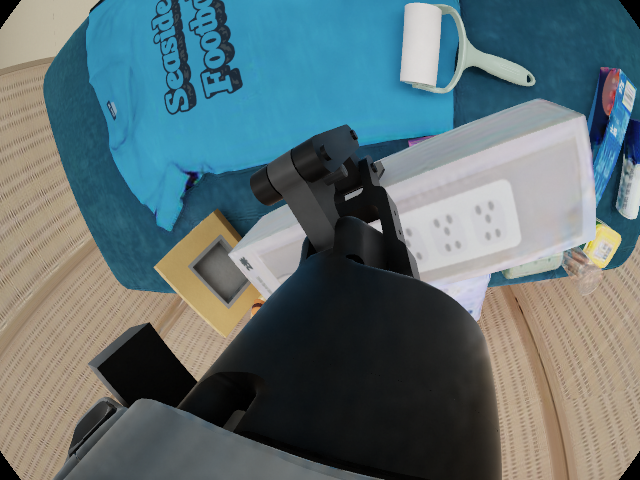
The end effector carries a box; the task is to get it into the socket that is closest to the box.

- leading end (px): (270, 265)
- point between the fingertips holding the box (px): (397, 228)
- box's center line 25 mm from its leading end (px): (288, 259)
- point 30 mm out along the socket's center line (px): (231, 270)
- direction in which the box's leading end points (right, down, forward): [-0.78, 0.27, 0.56]

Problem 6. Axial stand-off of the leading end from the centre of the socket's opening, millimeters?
Hard to tell from this far: about 135 to 178 mm. A closer look would settle it.
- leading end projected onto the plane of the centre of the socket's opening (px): (215, 273)
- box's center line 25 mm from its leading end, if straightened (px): (284, 262)

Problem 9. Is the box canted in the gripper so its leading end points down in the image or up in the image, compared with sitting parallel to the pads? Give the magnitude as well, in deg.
0.7 degrees up

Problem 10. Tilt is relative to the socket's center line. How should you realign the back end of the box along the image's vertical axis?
Tilt it down

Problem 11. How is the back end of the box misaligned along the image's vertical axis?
Tilted up

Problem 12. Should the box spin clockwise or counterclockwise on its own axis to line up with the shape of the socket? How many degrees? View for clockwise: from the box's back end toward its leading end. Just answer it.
0.7 degrees counterclockwise

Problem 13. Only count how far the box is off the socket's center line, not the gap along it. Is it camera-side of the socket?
Yes.

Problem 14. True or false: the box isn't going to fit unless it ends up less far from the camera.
False

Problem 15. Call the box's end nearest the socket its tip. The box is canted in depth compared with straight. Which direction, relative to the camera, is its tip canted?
Toward the camera

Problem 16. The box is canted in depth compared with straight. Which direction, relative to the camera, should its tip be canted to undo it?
Away from the camera

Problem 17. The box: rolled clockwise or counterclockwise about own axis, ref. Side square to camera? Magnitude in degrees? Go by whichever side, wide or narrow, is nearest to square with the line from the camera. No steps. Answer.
28.2 degrees counterclockwise
